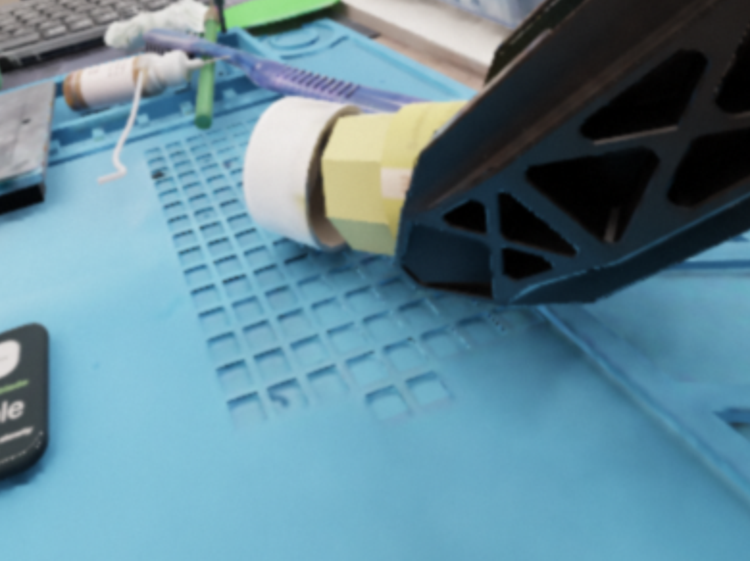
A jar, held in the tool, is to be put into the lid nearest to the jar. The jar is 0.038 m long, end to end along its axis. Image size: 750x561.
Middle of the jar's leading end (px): [359, 178]
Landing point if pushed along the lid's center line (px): [338, 173]
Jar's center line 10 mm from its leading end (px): [402, 181]
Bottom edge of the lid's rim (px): [331, 246]
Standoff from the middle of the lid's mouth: 5 mm
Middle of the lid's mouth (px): [344, 178]
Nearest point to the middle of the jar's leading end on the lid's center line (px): [364, 183]

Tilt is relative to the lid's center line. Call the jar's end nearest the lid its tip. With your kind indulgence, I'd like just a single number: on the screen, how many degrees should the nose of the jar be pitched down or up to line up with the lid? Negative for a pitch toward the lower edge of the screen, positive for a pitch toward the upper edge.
+10°

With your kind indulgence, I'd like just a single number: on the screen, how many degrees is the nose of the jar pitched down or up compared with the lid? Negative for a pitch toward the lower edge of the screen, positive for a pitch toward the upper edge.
-10°

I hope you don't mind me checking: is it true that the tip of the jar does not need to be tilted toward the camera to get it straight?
No
